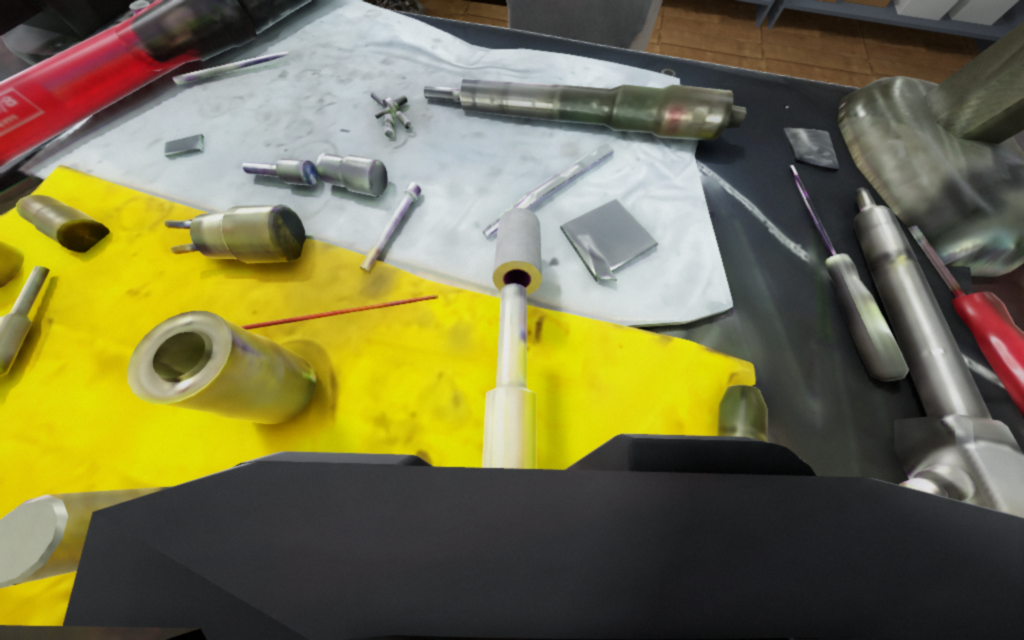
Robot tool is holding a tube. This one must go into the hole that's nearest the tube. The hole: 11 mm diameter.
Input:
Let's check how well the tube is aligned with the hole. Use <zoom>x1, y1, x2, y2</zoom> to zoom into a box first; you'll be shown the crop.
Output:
<zoom>430, 200, 620, 390</zoom>
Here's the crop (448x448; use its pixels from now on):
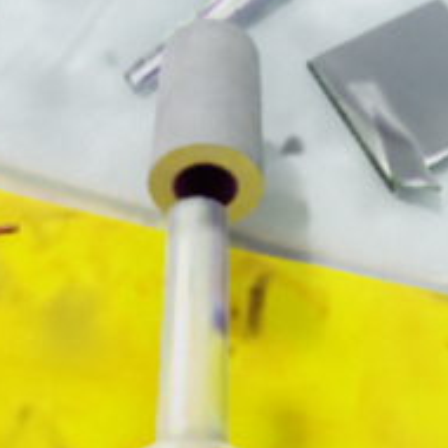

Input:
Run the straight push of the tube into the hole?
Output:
Not yet. Tilt the tube's tail end 17° toward the viewer, pivoting on its leading end. Move the tube 0.0011 m to the right and 0.0050 m away from the viewer. Then push it straight in.
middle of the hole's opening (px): (205, 187)
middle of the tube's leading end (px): (198, 209)
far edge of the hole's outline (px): (204, 210)
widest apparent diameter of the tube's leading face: 60 px
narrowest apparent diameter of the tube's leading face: 29 px
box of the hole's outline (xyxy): [175, 164, 235, 209]
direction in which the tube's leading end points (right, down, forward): [0.03, -0.92, 0.39]

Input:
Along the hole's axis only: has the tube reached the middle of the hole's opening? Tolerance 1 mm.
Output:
no
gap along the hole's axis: 0.0107 m
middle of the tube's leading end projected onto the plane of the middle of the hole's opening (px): (200, 166)
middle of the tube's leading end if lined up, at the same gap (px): (203, 230)
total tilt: 17°
